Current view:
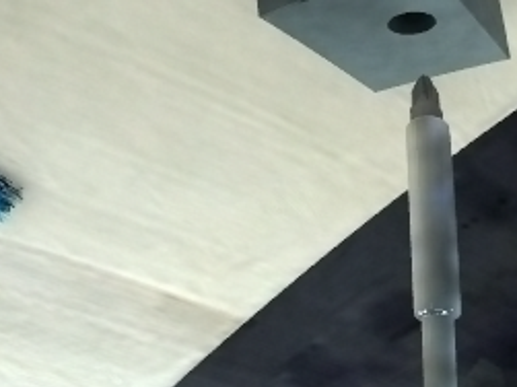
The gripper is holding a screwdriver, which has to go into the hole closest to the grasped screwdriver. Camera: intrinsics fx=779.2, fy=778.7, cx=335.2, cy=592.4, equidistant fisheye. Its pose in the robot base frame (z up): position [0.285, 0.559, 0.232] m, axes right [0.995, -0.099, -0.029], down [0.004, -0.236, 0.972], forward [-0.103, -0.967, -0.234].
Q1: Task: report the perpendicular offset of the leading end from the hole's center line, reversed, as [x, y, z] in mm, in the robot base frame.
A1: [-0.6, -5.1, -2.4]
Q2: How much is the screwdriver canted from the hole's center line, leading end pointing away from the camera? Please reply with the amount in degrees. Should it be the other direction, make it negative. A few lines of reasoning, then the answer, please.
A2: If it were straight, the screwdriver would be seen about 64° from end-on
It's seen about 56° from end-on
Its rear end leans 64 - 56 = 8° towards the camera, so its leading end points away from the camera
=> 8
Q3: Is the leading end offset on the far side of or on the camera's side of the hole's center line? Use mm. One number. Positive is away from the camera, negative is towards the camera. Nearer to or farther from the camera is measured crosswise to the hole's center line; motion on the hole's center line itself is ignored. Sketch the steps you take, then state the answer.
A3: Leading end at [423, 77], hole at [411, 23]
Gap along the axis ≈ 19.0 mm
Pushed straight in, it lands at [414, 12]
Its miss has a component of 10.6 px towards the camera
Scale that way ≈ 1.92 px/mm
Offset = 10.6 / 1.92 = 5.5 mm
=> -5.5
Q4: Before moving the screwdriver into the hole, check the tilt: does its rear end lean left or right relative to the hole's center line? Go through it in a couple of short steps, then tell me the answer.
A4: Leading end at [423, 77]
50 mm back along its center line: [435, 268]
If it were straight, that would be at [449, 275]
The difference has a component of 12.2 px left
At about 4.56 px/mm, that's 12.2 / 4.56 = 2.7 mm
Its rear end leans asin(2.7 / 50) = 3° that way, so its leading end points right
=> left
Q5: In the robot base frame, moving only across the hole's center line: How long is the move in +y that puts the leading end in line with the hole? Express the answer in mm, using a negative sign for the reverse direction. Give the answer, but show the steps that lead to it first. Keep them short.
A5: Move right ≈ -0.9 mm, along [1.00, 0.09, -0.05]
Move away from the camera ≈ 5.5 mm, along [0.06, -0.90, -0.43]
y: -0.9 × 0.09 + 5.5 × -0.9 = -5.0 mm
=> -5.0
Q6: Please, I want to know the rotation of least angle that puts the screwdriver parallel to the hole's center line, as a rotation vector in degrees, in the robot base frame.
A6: [8, 3, 1]
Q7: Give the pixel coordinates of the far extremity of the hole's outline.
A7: [413, 34]
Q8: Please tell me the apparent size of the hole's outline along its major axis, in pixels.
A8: 49 px
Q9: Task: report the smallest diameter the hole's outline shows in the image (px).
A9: 22 px
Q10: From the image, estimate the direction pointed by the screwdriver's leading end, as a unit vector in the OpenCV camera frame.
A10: [-0.02, -1.00, -0.07]
